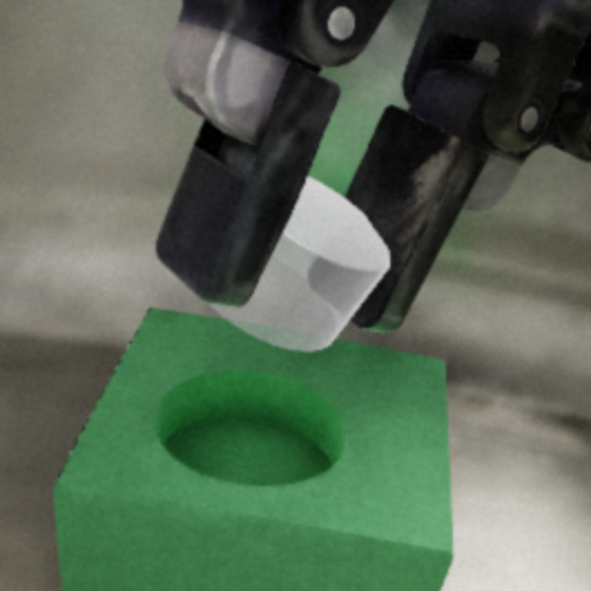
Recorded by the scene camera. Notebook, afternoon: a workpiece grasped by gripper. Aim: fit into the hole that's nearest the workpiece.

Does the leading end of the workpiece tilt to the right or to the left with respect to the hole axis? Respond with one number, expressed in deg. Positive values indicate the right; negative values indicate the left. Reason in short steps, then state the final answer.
Leading end at (263, 292)
10 mm back along its center line: (292, 248)
If it were straight, that would be at (271, 240)
The difference has a component of 22.5 px to the right
At about 6.02 px/mm, that's 22.5 / 6.02 = 3.7 mm
Its back end leans asin(3.7 / 10) = 22° that way, so its leading end points to the left
Final answer: -22
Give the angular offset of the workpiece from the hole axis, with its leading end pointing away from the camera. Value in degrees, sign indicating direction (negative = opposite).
3
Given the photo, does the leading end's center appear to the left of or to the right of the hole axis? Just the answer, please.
left
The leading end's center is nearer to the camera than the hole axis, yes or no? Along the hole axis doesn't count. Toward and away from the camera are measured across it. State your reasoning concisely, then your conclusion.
Leading end at (263, 292), hole at (251, 423)
Gap along the axis ≈ 18.6 mm
Pushed straight in, it lands at (250, 380)
Its miss has a component of 41.8 px further from the camera
Scale that way ≈ 3.11 px/mm
Offset = 41.8 / 3.11 = 13.4 mm
Final answer: no
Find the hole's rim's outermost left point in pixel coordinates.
(155, 411)
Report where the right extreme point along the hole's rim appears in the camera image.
(347, 435)
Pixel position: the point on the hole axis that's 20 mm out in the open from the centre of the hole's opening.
(266, 322)
